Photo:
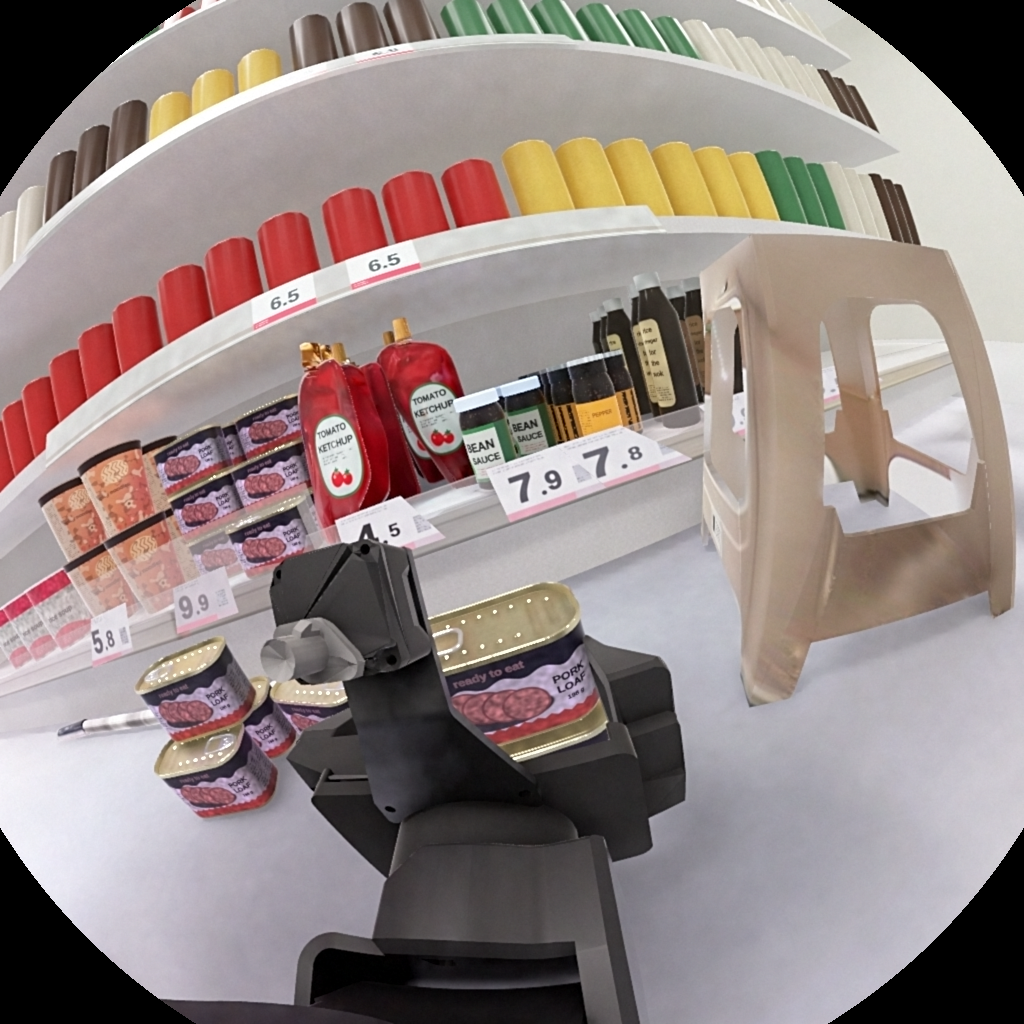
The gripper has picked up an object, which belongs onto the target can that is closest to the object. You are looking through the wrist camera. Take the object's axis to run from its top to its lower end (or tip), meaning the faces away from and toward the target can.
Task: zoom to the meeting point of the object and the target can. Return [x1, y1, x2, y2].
[390, 590, 710, 910]
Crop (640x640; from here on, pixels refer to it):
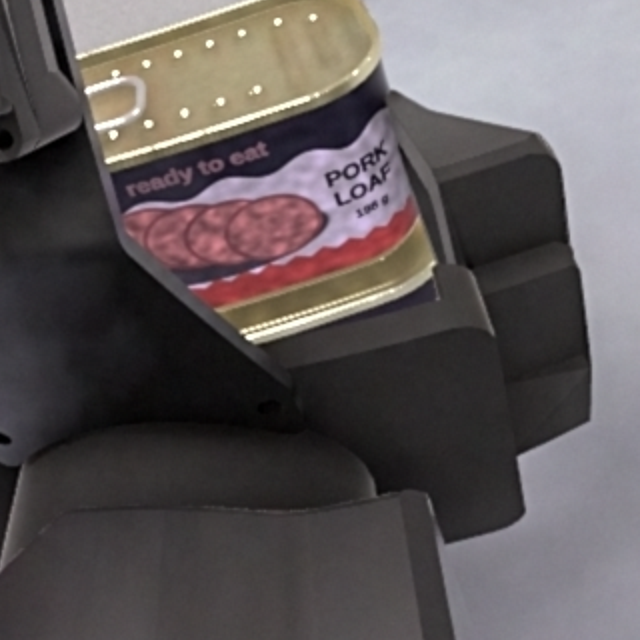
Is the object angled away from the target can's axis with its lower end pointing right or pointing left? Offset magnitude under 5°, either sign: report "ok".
ok
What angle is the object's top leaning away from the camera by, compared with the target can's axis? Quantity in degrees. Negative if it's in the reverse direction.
+2
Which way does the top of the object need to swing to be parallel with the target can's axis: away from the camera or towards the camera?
Towards
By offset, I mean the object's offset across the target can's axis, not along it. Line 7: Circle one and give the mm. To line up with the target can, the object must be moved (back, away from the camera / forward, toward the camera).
Forward, toward the camera, 6 mm
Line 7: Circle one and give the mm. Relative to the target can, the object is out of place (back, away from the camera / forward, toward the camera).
Back, away from the camera, 6 mm
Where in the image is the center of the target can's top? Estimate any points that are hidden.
(266,254)
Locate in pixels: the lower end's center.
(249,239)
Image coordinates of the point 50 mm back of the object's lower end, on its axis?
(191,103)
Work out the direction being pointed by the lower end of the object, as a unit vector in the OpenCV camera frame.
[0.30, 0.92, 0.26]
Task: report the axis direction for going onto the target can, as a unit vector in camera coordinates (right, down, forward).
[0.28, 0.91, 0.29]
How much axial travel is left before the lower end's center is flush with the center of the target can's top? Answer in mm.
2 mm
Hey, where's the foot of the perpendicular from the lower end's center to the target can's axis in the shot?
(264,249)
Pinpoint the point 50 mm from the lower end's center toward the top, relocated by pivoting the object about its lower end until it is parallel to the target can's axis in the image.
(194,105)
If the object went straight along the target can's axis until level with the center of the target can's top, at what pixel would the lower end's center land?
(251,244)
